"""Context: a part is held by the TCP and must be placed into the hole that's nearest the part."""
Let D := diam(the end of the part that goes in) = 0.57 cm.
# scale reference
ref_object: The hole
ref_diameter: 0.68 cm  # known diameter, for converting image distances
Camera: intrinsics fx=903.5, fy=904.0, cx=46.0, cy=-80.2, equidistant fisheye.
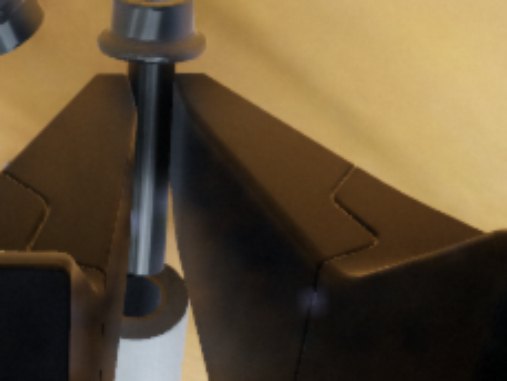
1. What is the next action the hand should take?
Tilt the part's back end 21° closer to the camera, pivoting on its leading end. Move the part 1 mm left and 1 mm closer to the camera. Then push it straight in.

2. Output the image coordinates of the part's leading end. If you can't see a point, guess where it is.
x=142, y=266

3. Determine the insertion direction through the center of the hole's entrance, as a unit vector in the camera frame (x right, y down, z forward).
[0.05, 0.86, 0.51]

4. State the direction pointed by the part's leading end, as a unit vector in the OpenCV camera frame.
[0.00, 0.99, 0.17]

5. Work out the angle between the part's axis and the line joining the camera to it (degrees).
58°

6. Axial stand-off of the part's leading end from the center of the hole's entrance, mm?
5 mm

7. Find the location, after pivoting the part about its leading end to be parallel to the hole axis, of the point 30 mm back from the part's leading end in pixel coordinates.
x=148, y=95

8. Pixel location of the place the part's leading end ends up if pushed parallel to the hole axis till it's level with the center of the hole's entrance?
x=141, y=287

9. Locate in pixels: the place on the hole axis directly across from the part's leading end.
x=136, y=275
